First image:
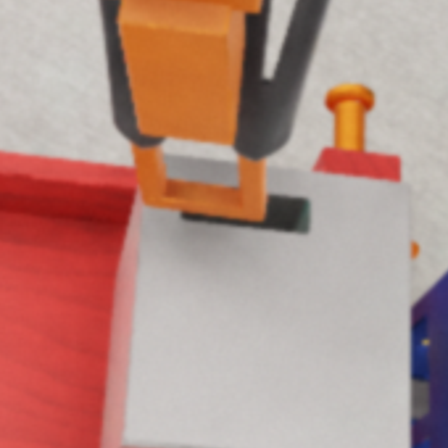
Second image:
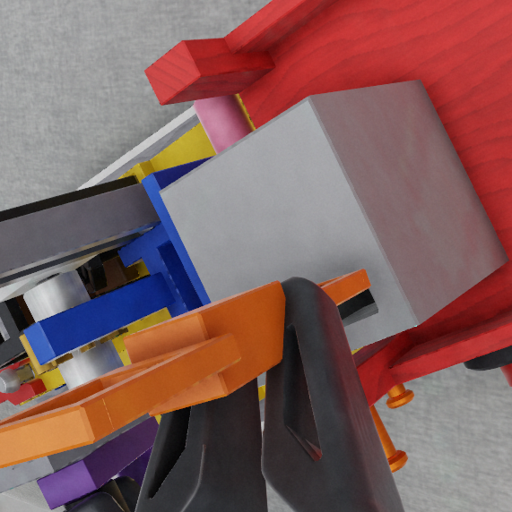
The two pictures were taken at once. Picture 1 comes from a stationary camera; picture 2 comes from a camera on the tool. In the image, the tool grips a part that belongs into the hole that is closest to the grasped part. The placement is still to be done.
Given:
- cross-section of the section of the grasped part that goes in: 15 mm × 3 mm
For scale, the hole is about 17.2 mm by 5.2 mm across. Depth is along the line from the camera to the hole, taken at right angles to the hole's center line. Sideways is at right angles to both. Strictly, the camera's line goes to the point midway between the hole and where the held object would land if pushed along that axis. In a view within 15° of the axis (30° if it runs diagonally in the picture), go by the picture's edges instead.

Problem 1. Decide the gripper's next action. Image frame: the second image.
Tilt the part's rear end 11° to the far side, pivoting on its leading end. Roll it 6° counterclockwise, as seen from its rear end. Move the part 3.8 mm toward the bottom of the picture and 6.9 mm to the far side. Then push it straight in.
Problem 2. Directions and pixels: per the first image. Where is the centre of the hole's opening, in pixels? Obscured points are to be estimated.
(246, 209)
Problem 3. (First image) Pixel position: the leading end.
(204, 203)
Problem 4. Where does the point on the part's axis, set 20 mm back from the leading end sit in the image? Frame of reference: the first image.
(196, 127)
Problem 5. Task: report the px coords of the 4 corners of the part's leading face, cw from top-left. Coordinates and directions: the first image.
(147, 184), (267, 200), (263, 223), (143, 206)
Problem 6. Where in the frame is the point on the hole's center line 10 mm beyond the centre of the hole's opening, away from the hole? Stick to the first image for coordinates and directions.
(260, 175)
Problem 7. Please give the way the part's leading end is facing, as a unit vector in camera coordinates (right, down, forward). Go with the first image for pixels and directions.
[0.06, 0.36, 0.93]
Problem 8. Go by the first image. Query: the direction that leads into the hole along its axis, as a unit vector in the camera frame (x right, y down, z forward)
[-0.14, 0.36, 0.92]
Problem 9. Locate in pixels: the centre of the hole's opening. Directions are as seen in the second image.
(331, 315)
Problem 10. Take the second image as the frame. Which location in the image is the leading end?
(323, 291)
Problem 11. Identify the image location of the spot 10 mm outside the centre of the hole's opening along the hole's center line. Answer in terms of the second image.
(300, 332)
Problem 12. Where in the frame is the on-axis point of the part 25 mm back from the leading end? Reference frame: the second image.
(259, 323)
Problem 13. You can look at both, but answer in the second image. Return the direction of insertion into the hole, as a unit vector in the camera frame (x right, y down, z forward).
[0.56, -0.24, 0.79]
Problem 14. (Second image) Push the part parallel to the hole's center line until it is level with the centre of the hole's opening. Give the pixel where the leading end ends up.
(351, 277)
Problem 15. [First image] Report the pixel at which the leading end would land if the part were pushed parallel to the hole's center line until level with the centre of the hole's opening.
(194, 233)
